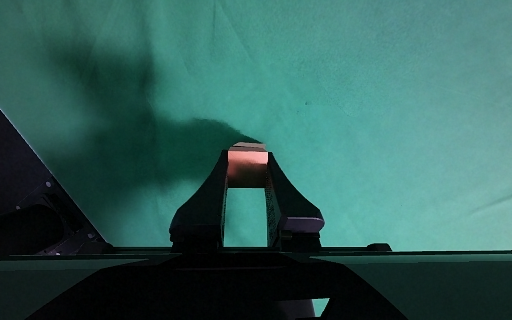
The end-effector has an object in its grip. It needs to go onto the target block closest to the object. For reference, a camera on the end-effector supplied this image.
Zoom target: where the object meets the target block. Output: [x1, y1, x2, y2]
[200, 130, 300, 230]
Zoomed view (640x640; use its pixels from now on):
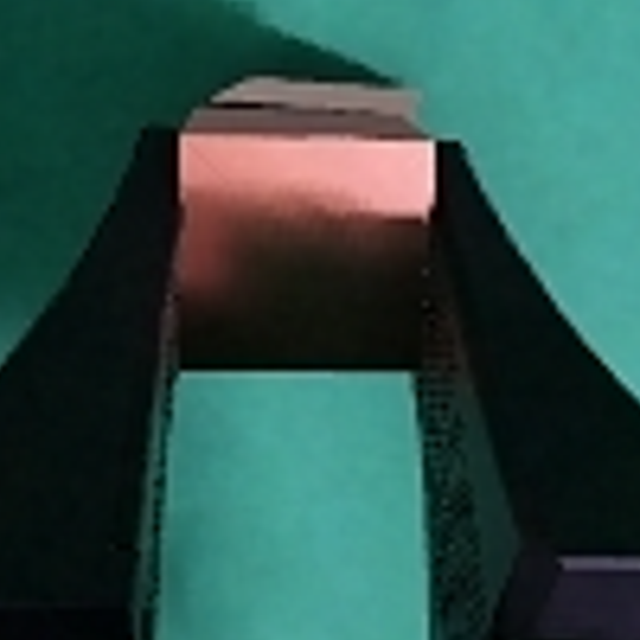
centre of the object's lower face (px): [295, 207]
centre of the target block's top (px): [300, 201]
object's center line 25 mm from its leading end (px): [303, 248]
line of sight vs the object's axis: 12.1°
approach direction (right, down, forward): [0.13, -0.22, 0.97]
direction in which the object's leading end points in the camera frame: [-0.10, -0.19, 0.98]

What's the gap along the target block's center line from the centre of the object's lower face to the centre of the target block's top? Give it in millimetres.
Can't tell exactly at this size: roughly 1 to 18 mm. A closer look would help.
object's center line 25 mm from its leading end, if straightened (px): [257, 254]
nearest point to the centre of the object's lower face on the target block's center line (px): [295, 208]
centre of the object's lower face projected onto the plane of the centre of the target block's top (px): [301, 201]

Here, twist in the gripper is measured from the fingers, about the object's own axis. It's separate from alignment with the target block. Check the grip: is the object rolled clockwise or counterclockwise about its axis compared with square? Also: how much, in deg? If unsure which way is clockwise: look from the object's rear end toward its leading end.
counterclockwise, 1.5°

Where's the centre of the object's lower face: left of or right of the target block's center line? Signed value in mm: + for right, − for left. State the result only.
0.1

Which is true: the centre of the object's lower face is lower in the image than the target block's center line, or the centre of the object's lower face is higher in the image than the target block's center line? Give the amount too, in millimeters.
0.0 mm

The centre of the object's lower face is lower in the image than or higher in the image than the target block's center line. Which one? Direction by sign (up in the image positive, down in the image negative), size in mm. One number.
0.0

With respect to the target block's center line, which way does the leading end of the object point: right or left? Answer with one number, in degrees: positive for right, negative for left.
-13.4

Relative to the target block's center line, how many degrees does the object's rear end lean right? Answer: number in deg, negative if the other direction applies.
13.4
